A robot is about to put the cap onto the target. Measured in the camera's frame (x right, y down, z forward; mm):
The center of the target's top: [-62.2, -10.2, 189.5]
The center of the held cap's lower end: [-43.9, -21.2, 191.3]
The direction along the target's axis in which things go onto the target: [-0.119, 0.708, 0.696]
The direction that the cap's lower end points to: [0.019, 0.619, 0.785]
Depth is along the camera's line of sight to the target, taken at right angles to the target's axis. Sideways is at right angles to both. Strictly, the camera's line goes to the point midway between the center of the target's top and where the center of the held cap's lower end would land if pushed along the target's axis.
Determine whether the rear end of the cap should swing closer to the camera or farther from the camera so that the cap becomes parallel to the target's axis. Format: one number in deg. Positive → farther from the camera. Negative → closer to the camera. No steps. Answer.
5
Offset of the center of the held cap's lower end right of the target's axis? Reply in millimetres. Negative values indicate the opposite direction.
19.1
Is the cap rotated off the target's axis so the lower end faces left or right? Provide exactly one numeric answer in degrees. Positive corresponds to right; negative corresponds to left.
9
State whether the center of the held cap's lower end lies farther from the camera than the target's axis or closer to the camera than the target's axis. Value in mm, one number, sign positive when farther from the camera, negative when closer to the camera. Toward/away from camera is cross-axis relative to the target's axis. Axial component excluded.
4.4
